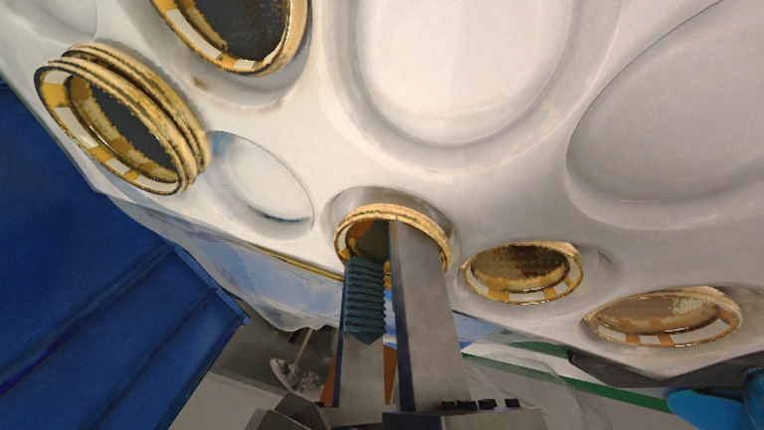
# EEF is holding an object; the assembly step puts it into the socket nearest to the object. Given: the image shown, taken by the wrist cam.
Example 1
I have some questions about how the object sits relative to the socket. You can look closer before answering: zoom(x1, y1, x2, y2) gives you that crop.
zoom(300, 100, 570, 370)
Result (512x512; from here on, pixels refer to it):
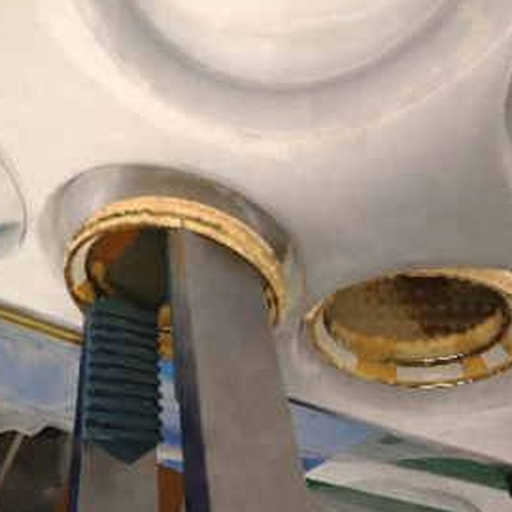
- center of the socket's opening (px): [162, 269]
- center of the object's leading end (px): [174, 275]
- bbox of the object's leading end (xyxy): [74, 193, 284, 335]
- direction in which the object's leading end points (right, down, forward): [0.23, -0.66, 0.71]
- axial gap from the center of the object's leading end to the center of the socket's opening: 3.8 mm
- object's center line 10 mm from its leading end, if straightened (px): [167, 300]
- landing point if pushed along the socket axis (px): [177, 266]
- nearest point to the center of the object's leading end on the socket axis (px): [160, 278]

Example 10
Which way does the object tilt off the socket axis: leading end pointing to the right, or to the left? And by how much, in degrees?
1° left

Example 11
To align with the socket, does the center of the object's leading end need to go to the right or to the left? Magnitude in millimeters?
4.0 mm left

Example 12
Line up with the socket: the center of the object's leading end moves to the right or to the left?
left

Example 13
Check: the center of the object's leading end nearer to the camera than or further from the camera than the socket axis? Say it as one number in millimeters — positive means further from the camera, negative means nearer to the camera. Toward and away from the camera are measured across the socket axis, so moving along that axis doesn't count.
-3.7

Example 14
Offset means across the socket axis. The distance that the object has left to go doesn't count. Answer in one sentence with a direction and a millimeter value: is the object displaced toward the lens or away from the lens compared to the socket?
It is displaced 3.7 mm toward the lens.
